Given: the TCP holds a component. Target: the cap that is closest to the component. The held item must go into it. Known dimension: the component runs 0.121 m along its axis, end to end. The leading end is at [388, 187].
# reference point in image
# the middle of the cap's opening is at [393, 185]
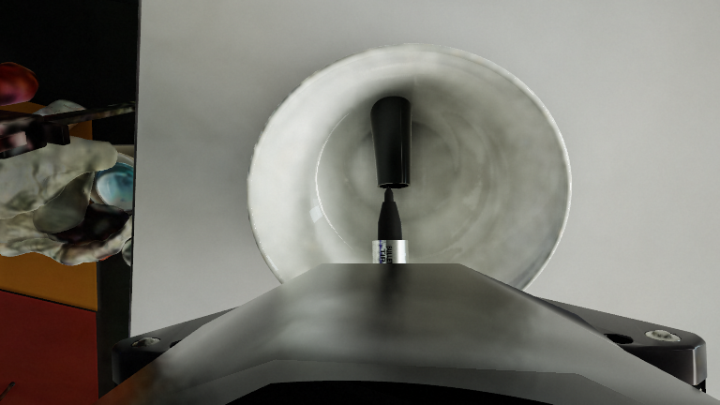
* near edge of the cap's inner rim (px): [393, 183]
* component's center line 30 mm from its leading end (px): [390, 255]
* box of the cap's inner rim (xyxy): [379, 183, 408, 188]
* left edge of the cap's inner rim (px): [379, 186]
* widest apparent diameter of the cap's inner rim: 29 px
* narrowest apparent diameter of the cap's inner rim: 5 px
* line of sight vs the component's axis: 80°
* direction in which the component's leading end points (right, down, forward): [-0.02, -0.99, 0.14]
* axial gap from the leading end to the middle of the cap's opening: 0.0017 m
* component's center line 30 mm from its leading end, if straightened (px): [390, 255]

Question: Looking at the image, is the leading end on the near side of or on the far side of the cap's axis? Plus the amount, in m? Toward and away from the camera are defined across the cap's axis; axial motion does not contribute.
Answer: Hard to tell from this view: probably between 0.0110 m to the near side and 0.0010 m to the near side. A closer look or another angle would help.
